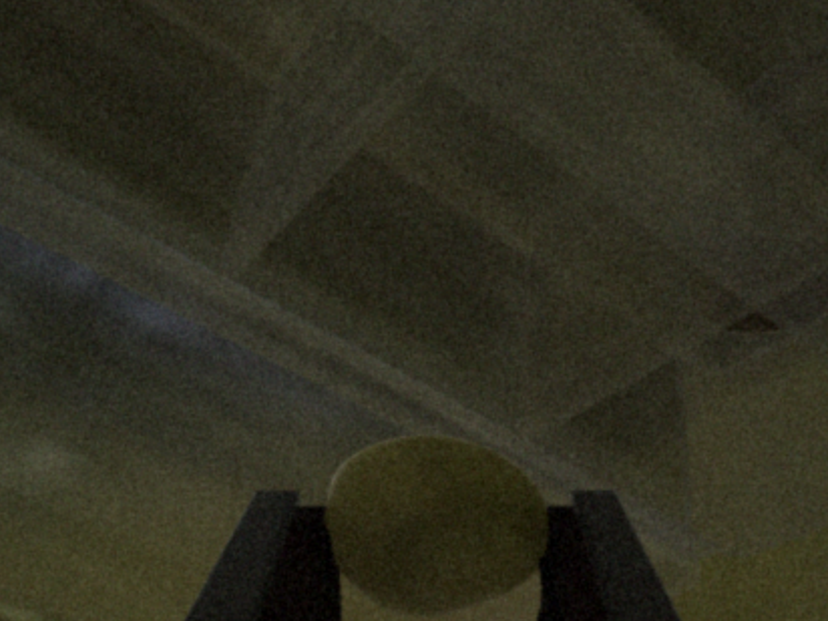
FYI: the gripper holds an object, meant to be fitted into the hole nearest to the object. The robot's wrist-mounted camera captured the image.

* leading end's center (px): (433, 500)
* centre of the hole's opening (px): (485, 295)
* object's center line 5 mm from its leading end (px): (430, 548)
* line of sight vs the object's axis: 44°
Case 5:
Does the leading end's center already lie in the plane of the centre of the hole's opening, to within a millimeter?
no
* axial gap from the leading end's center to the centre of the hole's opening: 18.7 mm
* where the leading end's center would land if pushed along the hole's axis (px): (452, 316)
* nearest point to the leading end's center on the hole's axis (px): (471, 482)
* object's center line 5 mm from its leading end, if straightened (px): (428, 558)
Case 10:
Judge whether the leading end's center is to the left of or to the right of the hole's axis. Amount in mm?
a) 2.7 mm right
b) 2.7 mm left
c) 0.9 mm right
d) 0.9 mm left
b
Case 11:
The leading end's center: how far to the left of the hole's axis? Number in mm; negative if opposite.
+2.7
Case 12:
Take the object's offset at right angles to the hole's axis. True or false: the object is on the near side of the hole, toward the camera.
False
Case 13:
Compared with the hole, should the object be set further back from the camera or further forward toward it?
Further forward
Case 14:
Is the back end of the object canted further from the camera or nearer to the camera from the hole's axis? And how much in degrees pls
15° nearer
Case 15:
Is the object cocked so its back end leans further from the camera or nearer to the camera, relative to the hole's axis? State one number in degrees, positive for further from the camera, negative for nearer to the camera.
-15
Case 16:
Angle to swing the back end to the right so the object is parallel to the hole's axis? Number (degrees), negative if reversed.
-1
